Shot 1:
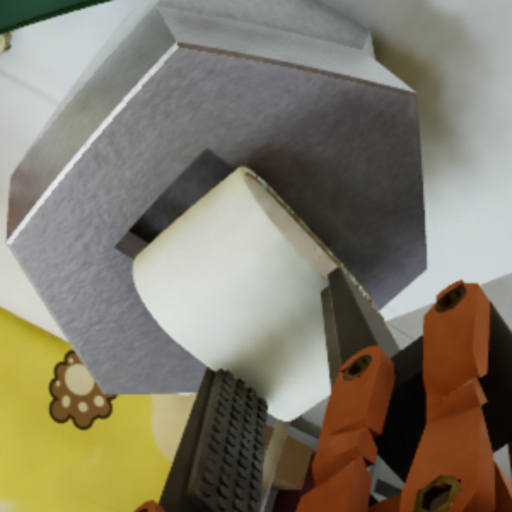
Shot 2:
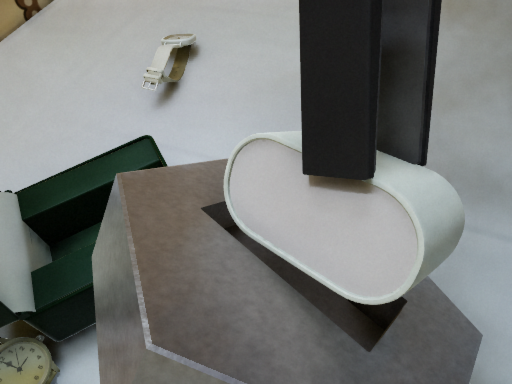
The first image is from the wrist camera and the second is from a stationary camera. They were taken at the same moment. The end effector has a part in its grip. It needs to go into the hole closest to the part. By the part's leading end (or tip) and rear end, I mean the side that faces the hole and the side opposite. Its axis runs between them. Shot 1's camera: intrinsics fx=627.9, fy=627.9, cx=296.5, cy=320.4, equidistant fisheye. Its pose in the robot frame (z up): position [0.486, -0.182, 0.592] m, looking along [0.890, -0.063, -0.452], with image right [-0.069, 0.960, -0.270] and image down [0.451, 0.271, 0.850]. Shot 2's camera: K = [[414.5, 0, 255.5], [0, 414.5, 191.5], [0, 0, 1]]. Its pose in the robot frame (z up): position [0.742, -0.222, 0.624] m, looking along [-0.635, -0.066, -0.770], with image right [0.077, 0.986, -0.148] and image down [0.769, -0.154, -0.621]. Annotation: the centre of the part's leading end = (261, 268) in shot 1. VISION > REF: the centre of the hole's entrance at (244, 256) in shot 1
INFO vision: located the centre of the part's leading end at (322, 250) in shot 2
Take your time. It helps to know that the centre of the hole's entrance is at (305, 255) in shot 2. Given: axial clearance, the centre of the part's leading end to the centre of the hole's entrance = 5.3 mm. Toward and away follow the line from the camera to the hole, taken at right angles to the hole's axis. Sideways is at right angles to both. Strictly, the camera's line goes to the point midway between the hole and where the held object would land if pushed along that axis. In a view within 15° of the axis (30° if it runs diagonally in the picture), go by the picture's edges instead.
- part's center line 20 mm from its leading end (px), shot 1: (271, 302)
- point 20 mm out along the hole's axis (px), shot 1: (261, 294)
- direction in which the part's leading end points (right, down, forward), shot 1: [-0.20, -0.58, 0.79]
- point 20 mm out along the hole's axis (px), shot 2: (329, 213)
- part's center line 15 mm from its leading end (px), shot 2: (334, 215)
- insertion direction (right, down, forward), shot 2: [-0.39, 0.82, 0.42]
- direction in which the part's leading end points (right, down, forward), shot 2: [-0.24, 0.91, 0.35]
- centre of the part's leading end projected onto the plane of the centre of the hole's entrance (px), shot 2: (316, 261)
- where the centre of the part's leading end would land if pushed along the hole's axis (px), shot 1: (256, 258)
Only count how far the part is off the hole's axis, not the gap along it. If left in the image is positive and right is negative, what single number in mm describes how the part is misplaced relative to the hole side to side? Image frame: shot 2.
-5 mm
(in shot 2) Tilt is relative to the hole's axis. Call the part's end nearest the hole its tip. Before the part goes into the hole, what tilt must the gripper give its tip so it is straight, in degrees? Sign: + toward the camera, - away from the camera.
-2°
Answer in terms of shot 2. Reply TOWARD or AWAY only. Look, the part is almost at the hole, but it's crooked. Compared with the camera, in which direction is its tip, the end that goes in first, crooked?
TOWARD
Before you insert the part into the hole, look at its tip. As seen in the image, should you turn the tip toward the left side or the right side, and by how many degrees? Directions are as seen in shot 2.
The left side, 11 degrees
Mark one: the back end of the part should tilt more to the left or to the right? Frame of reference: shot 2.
right
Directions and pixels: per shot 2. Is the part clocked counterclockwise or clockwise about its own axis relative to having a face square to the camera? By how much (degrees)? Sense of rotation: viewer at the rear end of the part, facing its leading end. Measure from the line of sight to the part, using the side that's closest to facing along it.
clockwise, 24°
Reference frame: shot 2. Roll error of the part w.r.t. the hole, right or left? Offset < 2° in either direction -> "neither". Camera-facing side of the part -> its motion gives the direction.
left
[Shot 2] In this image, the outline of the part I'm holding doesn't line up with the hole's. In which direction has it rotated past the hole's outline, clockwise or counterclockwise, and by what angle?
Clockwise, 5°.
